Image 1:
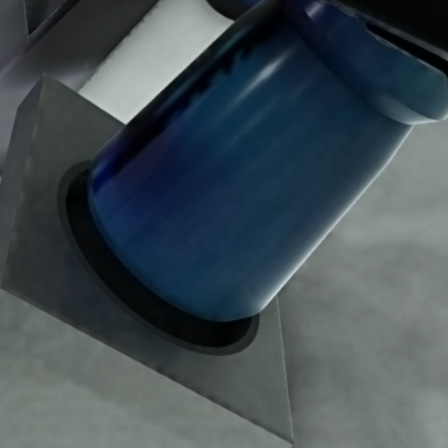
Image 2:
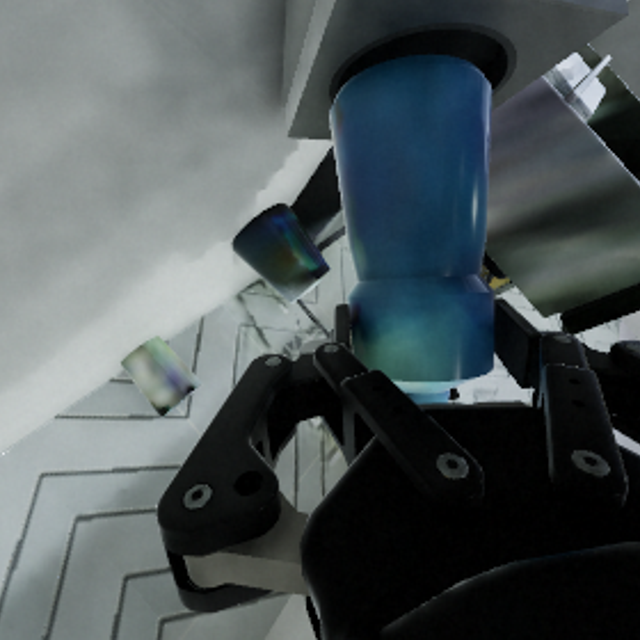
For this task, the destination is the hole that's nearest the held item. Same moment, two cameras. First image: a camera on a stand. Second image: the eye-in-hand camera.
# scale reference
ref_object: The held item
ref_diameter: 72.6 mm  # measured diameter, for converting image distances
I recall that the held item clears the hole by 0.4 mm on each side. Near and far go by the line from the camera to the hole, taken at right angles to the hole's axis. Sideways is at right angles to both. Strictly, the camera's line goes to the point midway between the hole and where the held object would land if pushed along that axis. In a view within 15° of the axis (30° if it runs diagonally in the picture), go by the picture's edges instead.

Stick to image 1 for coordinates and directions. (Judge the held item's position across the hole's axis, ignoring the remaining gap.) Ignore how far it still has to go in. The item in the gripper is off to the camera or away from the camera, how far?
Away from the camera, 7 mm.

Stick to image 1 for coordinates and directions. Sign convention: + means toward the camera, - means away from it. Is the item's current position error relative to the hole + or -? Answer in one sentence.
The error is -.

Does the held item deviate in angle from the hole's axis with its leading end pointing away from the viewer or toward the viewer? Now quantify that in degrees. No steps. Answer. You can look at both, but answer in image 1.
1 degree toward
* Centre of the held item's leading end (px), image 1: (173, 239)
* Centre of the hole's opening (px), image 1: (163, 253)
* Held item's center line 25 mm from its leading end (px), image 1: (221, 188)
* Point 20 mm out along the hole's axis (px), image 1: (202, 213)
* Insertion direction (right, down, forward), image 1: [-0.63, 0.61, 0.48]
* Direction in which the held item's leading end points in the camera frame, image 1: [-0.63, 0.61, 0.47]
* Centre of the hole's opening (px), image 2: (417, 87)
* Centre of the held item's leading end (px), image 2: (406, 100)
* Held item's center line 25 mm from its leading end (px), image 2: (409, 153)
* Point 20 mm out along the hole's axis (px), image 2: (420, 131)
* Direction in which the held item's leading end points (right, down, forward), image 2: [-0.05, -1.00, 0.03]
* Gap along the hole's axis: 2 mm
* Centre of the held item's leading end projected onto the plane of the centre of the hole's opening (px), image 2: (406, 95)
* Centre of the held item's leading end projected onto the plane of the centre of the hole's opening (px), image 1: (169, 243)

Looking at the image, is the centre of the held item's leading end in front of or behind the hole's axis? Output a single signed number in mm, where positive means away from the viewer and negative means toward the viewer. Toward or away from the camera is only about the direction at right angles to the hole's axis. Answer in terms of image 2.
+5

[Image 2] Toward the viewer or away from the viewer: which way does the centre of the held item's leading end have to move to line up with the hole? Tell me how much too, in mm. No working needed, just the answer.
5 mm toward
